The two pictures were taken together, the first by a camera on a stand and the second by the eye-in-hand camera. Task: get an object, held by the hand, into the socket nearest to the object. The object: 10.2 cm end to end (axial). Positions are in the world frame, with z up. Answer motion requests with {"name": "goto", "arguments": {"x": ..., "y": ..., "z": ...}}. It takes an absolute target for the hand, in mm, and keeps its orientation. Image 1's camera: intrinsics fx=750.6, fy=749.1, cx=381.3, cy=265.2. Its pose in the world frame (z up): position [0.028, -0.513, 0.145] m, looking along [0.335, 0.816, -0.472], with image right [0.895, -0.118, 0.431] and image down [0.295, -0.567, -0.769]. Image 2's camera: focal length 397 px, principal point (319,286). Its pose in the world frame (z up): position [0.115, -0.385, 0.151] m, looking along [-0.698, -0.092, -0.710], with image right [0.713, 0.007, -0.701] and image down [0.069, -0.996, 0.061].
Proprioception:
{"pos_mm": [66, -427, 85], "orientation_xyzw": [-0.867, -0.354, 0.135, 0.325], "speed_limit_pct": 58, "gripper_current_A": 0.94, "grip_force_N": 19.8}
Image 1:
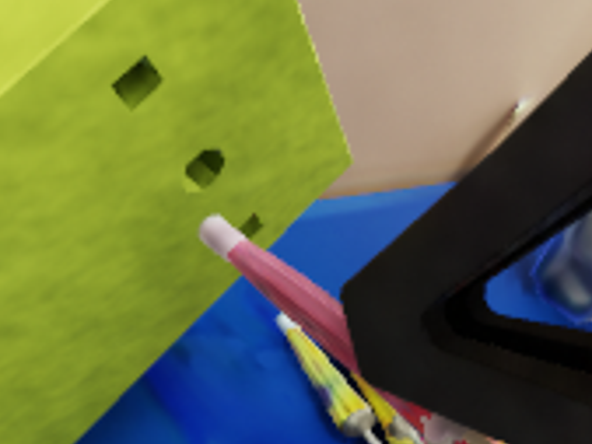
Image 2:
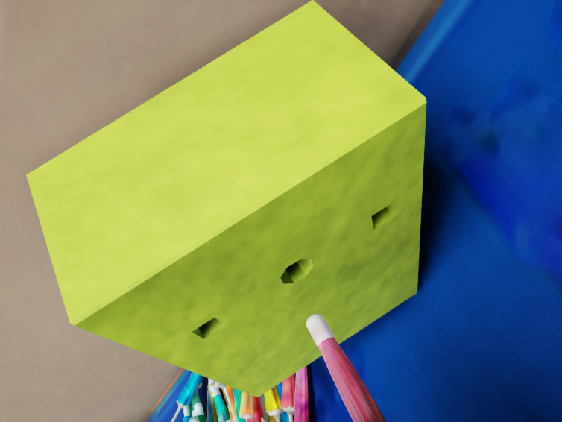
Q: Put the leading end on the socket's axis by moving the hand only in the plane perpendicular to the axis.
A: {"name": "goto", "arguments": {"x": 71, "y": -422, "z": 88}}
